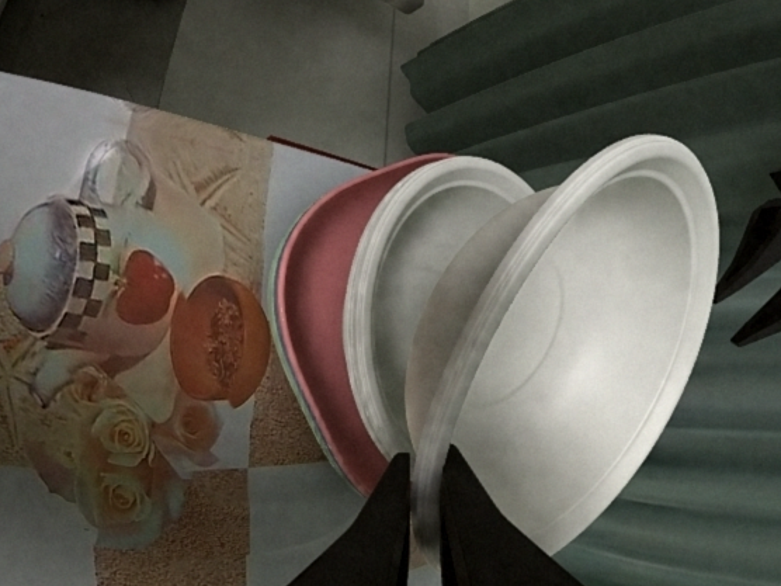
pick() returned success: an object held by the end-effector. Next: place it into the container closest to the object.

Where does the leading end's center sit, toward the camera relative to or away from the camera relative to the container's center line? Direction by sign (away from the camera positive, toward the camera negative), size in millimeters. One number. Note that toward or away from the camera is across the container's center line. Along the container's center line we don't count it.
-26.1
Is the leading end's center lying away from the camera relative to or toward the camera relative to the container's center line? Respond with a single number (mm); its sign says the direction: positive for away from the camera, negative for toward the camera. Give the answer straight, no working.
-26.1
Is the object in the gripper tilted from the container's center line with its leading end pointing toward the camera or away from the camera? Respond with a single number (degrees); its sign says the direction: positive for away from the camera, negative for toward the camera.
2
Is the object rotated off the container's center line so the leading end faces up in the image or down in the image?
Up
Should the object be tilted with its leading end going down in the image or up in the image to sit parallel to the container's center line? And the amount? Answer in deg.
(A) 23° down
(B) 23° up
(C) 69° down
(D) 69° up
A
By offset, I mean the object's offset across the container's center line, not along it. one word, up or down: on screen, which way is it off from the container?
down
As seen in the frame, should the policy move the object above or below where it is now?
Above
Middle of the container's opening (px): [499, 326]
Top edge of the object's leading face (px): [541, 215]
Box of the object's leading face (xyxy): [411, 214, 578, 434]
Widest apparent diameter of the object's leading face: 239 px
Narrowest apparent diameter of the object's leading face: 141 px
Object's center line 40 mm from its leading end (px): [606, 384]
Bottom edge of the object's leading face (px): [472, 434]
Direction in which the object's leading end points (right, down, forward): [-0.56, -0.31, 0.77]
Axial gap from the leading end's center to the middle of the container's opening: 23.5 mm
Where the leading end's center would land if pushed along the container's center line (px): [454, 331]
